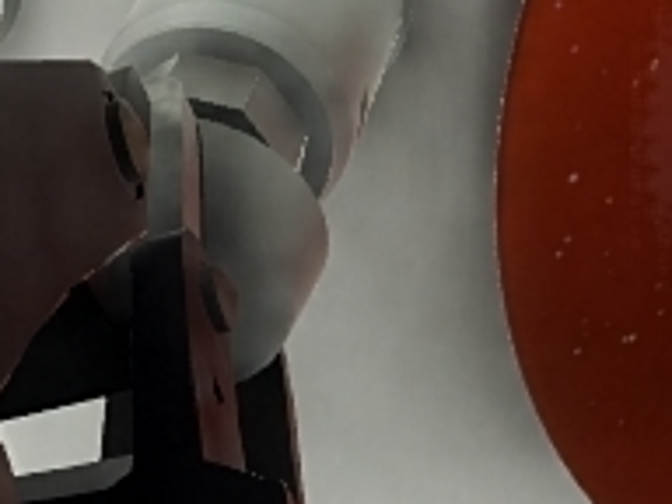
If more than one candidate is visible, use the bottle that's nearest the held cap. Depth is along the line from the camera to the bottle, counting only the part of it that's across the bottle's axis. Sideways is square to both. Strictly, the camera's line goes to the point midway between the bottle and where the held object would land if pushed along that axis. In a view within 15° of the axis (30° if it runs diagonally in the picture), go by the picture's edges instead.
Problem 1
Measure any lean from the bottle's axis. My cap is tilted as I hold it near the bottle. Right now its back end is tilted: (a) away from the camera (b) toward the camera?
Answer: a
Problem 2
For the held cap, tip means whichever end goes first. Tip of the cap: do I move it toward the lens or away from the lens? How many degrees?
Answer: Away from the lens, 6°
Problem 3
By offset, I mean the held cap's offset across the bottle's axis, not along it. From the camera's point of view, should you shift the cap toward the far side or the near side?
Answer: The near side
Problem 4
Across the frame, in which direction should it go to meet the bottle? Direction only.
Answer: left
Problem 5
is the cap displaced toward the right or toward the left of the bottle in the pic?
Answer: toward the right
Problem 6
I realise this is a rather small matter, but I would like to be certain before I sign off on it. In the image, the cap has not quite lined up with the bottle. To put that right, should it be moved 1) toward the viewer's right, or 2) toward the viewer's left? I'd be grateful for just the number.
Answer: 2
